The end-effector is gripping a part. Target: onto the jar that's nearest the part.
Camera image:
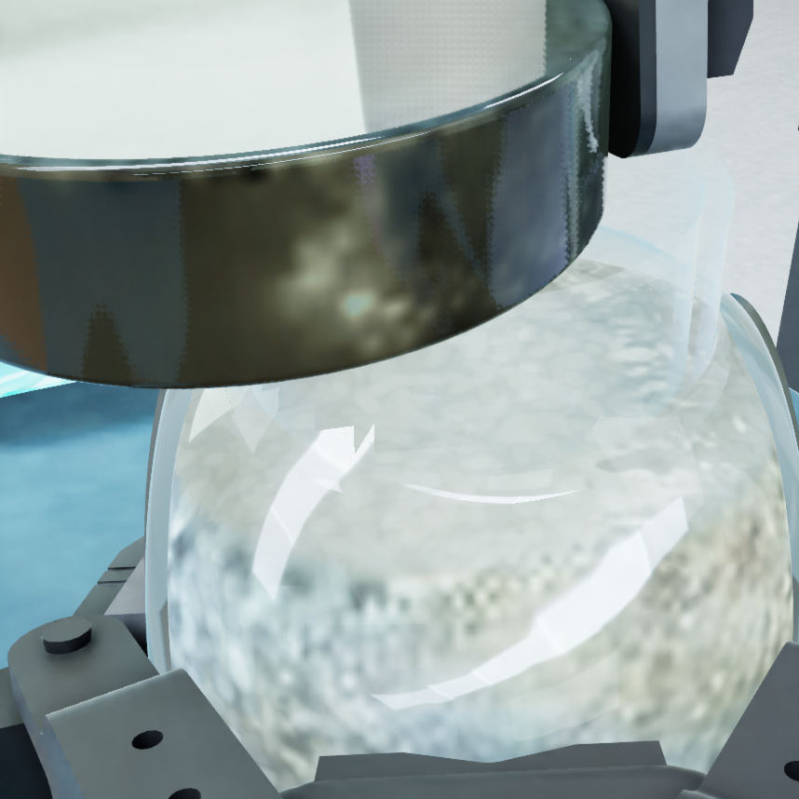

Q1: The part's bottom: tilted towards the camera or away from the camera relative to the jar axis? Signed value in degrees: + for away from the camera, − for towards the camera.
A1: 0.6
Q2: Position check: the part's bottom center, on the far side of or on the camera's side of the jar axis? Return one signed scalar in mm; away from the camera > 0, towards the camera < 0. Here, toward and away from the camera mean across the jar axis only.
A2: -11.5
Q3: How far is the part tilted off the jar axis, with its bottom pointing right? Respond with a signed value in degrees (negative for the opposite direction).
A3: 0.6
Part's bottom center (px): x=272, y=192
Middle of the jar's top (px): x=461, y=176
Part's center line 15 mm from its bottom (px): x=248, y=40
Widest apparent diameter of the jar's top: 541 px
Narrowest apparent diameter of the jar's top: 230 px
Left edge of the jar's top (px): x=187, y=195
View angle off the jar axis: 66.0°
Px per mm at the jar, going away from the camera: 3.7
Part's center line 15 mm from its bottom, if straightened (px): x=250, y=40
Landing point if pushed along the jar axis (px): x=279, y=235
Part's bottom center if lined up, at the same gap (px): x=460, y=136
